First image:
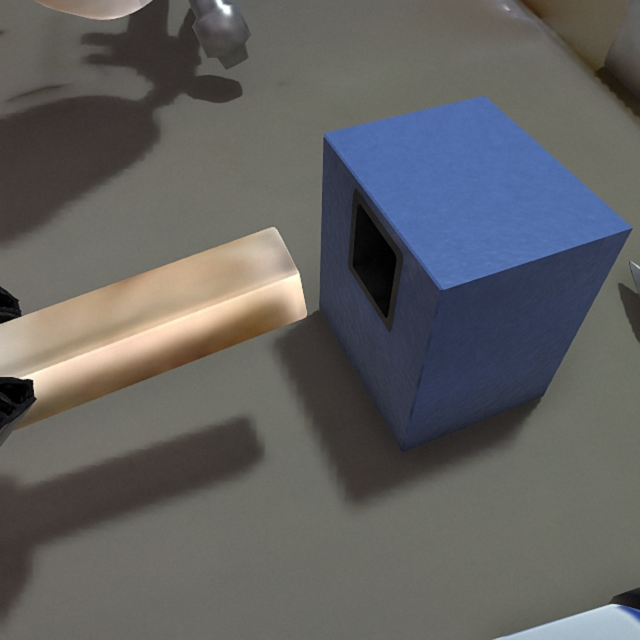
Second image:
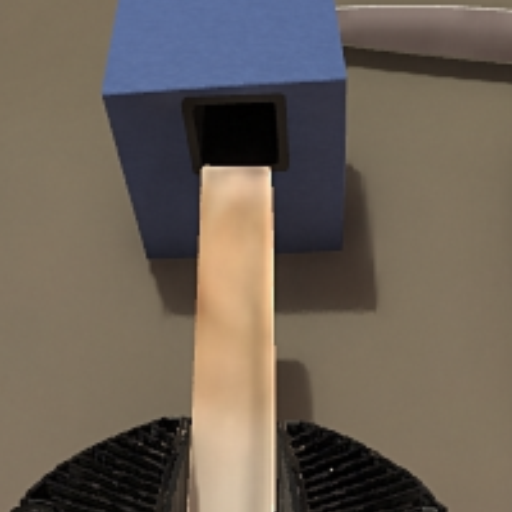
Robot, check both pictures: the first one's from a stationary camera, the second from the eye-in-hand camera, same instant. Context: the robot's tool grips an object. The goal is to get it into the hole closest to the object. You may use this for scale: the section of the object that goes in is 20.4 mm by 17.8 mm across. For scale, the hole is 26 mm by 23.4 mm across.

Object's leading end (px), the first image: [292, 271]
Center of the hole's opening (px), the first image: [372, 261]
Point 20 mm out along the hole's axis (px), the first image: [307, 281]
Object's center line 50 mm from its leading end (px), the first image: [108, 342]
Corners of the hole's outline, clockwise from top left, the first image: [357, 200], [397, 255], [387, 320], [352, 266]
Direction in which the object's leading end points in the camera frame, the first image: [0.92, -0.37, 0.15]
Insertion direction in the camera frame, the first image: [0.92, -0.30, 0.27]
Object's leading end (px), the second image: [237, 185]
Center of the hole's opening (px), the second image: [237, 135]
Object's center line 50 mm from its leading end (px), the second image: [233, 365]
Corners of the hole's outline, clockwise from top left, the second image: [191, 105], [275, 100], [279, 164], [202, 168]
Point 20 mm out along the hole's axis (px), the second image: [237, 187]
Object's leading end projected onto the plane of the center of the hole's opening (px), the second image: [237, 120]
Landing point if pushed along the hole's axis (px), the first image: [375, 247]
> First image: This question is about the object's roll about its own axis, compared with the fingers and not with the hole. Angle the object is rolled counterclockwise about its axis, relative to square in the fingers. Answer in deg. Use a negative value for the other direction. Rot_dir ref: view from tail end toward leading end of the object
+2
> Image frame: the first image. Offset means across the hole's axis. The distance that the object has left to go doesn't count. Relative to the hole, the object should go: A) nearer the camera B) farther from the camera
B
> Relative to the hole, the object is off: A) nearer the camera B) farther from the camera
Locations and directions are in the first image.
A
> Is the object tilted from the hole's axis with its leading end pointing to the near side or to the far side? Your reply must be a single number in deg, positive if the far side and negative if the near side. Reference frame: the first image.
-7
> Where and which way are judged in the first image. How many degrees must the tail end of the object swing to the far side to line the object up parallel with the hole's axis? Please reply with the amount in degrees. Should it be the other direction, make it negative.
-7
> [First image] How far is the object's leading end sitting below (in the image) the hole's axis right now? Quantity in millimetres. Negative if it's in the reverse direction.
-3.6
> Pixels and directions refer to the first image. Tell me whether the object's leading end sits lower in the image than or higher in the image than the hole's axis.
Higher
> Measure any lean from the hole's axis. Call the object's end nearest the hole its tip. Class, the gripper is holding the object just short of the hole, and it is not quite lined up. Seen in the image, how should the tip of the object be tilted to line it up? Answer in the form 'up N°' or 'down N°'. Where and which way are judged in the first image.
down 4°
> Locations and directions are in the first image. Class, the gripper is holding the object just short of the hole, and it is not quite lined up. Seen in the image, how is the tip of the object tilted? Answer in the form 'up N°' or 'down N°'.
up 4°
